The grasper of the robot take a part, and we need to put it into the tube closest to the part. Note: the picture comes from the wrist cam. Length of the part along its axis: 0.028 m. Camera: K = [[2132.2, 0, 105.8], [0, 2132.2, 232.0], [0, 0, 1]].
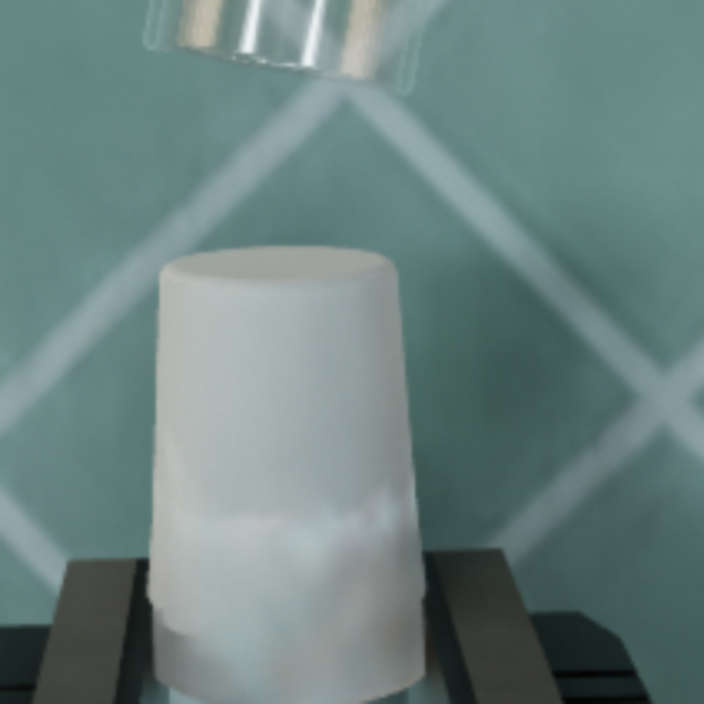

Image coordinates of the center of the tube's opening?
(276, 69)
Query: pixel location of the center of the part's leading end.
(277, 261)
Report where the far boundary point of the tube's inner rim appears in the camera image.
(276, 70)
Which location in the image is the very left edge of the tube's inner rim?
(153, 47)
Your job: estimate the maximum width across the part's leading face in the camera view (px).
238
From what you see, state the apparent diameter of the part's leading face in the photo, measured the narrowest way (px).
35
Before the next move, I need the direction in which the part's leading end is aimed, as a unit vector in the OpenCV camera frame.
[-0.04, -0.99, -0.13]
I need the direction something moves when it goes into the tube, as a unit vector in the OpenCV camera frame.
[0.18, -0.98, -0.09]
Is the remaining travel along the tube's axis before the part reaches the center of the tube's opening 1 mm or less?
No
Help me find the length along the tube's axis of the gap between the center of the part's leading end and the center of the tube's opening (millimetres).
13
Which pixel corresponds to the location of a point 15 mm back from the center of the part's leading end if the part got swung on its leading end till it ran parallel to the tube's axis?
(237, 477)
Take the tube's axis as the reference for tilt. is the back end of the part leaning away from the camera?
yes
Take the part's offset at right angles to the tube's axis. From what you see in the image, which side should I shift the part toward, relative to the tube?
The left
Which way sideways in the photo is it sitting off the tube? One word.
right
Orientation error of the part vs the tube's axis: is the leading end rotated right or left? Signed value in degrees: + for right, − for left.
-12
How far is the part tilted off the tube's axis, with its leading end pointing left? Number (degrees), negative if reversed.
12
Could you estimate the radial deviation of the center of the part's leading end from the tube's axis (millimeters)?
13
